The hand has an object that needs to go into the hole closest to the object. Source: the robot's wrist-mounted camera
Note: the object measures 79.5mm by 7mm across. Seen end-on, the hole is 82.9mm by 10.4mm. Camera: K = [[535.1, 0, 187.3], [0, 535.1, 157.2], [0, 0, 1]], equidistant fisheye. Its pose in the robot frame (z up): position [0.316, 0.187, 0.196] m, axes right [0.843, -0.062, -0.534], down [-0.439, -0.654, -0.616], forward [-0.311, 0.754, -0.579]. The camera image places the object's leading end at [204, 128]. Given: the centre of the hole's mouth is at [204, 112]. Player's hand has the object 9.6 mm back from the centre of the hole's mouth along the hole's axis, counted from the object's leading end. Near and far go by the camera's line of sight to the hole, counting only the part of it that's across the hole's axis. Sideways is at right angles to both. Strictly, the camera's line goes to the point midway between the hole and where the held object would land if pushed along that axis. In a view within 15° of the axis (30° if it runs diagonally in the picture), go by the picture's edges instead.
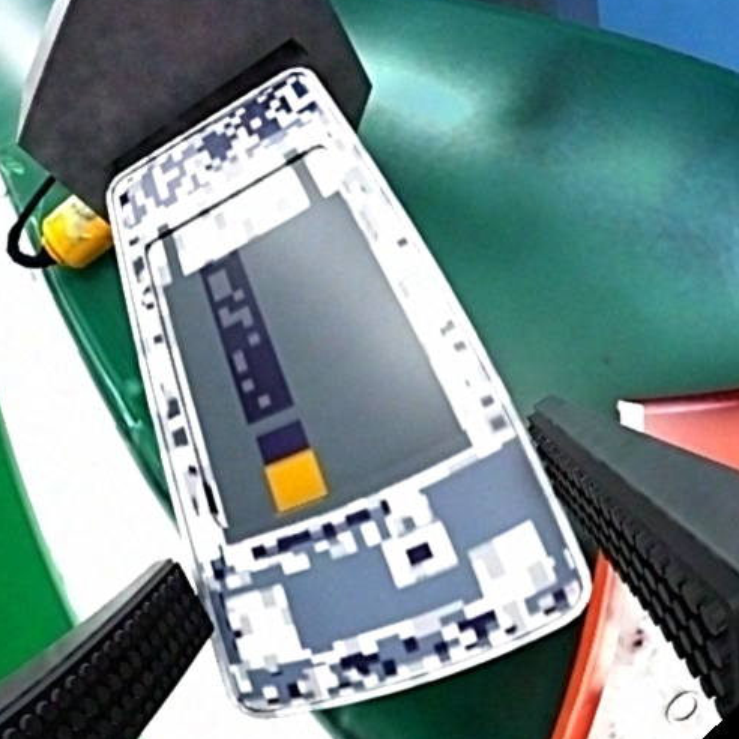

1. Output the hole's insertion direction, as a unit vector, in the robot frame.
[-0.16, 0.99, 0.00]
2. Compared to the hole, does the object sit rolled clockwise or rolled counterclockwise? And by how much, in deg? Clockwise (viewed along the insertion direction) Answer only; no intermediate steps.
1° clockwise
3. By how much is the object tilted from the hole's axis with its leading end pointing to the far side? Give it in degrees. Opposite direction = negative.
-9
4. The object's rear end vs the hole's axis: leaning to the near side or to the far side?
Far side
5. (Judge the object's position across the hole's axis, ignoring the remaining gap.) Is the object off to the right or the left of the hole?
It's off to the left.
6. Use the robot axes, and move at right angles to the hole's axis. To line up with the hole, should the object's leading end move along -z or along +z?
-z
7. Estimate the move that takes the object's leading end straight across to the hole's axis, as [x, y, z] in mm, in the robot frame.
[2.0, 0.3, -1.0]
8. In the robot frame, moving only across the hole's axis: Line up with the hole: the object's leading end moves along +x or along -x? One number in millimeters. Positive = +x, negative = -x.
2.0
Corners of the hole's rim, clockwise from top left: [101, 169], [297, 34], [310, 56], [119, 186]
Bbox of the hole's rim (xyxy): [101, 34, 310, 186]
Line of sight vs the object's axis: 44°
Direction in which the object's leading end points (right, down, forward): [-0.24, -0.69, 0.69]
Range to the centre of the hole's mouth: 18.5 cm
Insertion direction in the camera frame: [-0.20, -0.57, 0.79]
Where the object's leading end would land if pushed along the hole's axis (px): [198, 114]
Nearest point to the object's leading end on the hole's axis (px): [211, 127]
